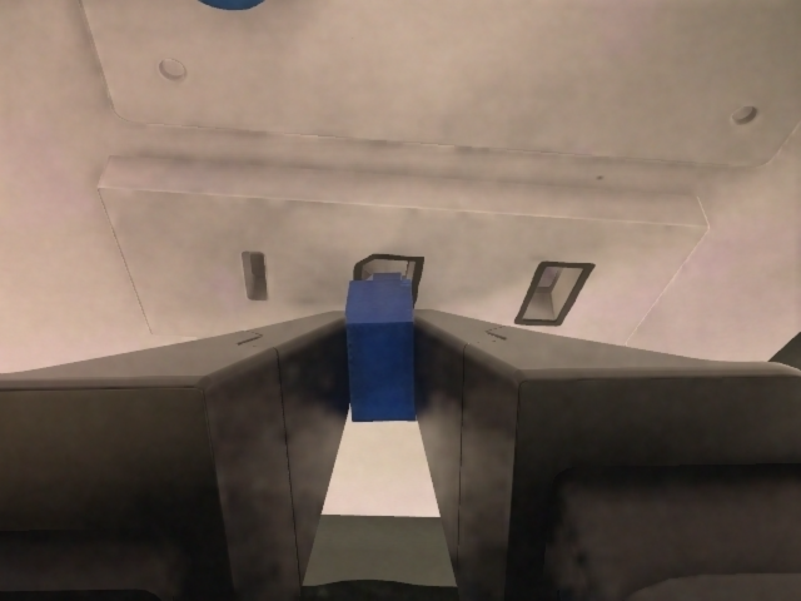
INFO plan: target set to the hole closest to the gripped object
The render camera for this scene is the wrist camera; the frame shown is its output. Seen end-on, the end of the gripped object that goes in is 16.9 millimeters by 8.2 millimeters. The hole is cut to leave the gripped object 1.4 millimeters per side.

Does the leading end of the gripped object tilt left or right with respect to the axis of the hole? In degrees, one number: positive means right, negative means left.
+1
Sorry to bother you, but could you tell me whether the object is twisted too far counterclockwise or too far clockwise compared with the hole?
Counterclockwise
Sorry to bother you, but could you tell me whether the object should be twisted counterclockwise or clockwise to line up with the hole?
Clockwise
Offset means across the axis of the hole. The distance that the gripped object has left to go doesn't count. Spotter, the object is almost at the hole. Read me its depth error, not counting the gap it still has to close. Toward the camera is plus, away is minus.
-1.7 mm
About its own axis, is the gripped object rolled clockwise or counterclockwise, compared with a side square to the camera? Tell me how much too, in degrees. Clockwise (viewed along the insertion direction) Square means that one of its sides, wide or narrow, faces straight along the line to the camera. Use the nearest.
Counterclockwise, 5°
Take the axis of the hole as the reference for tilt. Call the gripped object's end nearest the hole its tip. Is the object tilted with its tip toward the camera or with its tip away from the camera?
It's tilted 28° with its tip away from the camera.
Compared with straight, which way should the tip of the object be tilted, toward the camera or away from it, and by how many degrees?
Toward the camera, 28°
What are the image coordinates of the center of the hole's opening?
[385, 288]
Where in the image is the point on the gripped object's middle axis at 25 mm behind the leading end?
[380, 370]
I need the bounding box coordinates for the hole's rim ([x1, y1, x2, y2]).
[358, 259, 415, 314]
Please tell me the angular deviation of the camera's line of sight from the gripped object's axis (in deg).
27°
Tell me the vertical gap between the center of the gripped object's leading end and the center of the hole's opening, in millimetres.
4.1 mm
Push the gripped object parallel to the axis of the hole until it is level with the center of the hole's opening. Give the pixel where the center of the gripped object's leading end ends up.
[384, 292]
